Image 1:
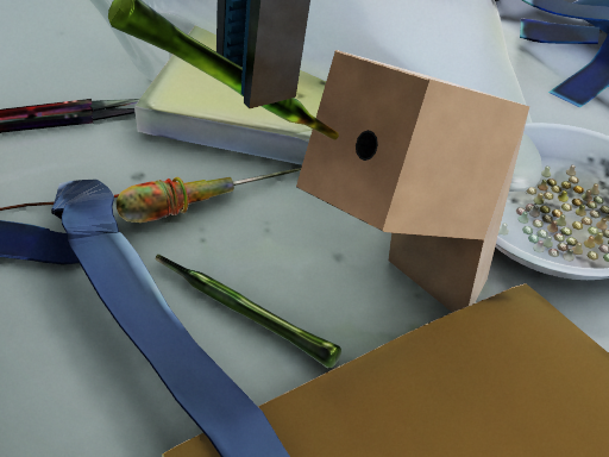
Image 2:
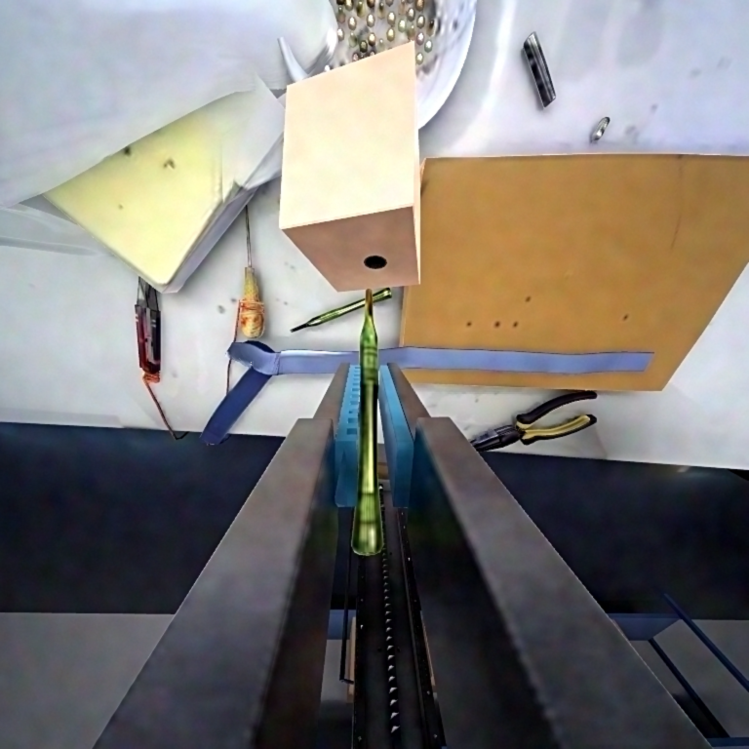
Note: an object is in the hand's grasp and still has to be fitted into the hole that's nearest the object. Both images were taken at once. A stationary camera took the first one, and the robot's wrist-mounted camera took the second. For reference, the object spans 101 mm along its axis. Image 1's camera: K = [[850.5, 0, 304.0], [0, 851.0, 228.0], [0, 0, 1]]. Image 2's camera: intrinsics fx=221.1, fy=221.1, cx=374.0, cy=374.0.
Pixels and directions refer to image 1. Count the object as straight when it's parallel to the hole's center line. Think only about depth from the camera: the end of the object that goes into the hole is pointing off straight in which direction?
Away from the camera
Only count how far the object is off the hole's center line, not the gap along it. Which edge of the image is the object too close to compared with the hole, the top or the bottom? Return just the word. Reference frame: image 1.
top
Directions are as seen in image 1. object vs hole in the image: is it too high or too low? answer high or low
high
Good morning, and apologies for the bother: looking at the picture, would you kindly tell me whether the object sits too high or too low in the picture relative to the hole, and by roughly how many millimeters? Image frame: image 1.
Too high, by 1 mm
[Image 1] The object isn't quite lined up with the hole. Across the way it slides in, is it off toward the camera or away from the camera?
away
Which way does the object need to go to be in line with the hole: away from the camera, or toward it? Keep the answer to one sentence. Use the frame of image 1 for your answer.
It needs to go toward the camera.
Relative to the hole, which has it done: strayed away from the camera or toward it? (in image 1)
away
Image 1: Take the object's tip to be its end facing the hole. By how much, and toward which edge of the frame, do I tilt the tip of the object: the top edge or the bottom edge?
13° toward the top edge
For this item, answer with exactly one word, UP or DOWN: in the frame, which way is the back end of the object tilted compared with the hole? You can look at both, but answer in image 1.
UP
